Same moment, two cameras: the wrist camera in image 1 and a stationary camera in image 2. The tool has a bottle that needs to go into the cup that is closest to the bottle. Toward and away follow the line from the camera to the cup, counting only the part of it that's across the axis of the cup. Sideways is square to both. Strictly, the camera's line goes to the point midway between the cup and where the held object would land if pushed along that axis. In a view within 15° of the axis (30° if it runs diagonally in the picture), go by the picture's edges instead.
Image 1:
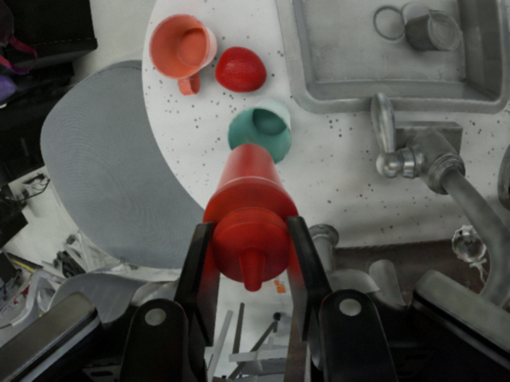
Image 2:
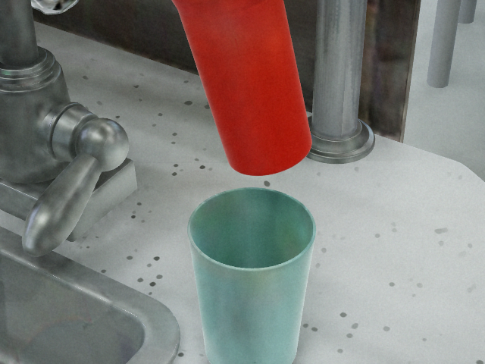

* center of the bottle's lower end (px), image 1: [249, 166]
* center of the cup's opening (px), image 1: [258, 138]
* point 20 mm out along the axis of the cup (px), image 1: [253, 148]
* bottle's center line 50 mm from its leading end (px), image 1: [250, 201]
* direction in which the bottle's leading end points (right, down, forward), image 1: [-0.03, -0.41, 0.91]
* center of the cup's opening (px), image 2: [251, 226]
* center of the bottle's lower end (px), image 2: [270, 153]
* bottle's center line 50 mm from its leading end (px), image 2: [237, 28]
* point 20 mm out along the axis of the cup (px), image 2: [252, 183]
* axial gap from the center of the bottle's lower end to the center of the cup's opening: 29.0 mm
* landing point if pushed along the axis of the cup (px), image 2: [269, 215]
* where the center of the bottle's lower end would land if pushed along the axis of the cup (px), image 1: [257, 150]
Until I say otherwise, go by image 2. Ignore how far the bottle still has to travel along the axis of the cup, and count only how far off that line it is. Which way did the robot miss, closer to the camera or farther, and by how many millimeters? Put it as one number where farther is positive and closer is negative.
+6.6 mm
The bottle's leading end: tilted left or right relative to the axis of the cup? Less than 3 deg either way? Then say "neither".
right
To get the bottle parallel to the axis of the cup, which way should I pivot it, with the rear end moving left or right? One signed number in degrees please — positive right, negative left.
14
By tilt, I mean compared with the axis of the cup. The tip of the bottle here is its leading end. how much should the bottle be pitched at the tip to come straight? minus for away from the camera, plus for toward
-3°
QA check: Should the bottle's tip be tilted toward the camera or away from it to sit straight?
The tip should be tilted 3° away from the camera.
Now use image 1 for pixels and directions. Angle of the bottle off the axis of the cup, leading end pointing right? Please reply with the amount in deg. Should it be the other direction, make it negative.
-8
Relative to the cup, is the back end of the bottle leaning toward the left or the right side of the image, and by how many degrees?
Toward the right side, 8 degrees
